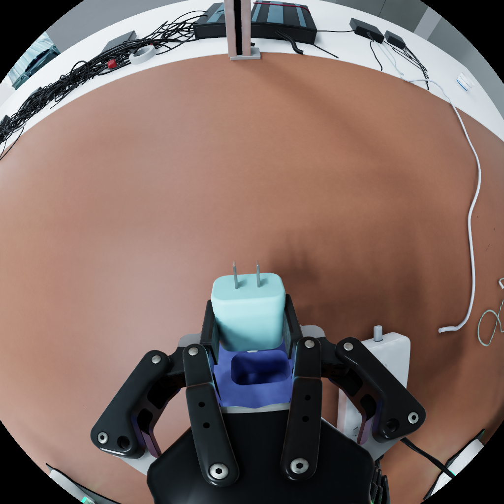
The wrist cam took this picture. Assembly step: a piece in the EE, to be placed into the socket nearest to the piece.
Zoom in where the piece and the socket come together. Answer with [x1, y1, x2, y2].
[130, 210, 340, 420]
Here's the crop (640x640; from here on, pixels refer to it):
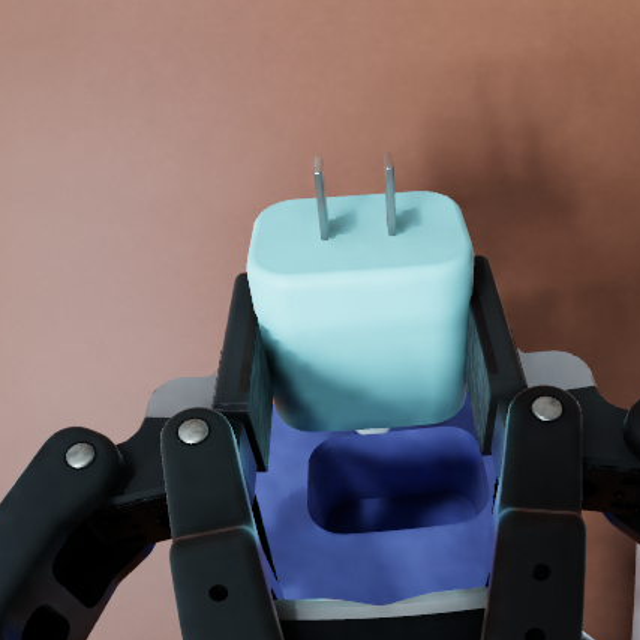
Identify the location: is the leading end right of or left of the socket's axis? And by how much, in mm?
Left, 4 mm
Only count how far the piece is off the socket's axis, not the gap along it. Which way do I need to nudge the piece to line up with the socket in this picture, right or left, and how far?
Right, 4 mm
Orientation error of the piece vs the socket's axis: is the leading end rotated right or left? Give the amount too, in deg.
Left, 1 deg
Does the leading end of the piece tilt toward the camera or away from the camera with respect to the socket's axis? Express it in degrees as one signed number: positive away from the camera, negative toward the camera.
0
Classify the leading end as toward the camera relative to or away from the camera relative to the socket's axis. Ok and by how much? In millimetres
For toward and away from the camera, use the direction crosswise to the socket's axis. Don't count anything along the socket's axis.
Away, 9 mm
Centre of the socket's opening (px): (396, 478)
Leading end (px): (373, 427)
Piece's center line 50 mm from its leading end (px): (361, 270)
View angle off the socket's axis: 34 deg
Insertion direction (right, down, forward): [0.07, 0.91, 0.42]
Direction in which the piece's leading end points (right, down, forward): [0.05, 0.91, 0.41]
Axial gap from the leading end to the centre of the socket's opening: 10 mm
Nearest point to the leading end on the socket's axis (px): (394, 455)
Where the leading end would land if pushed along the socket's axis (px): (376, 451)
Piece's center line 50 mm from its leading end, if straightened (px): (354, 271)
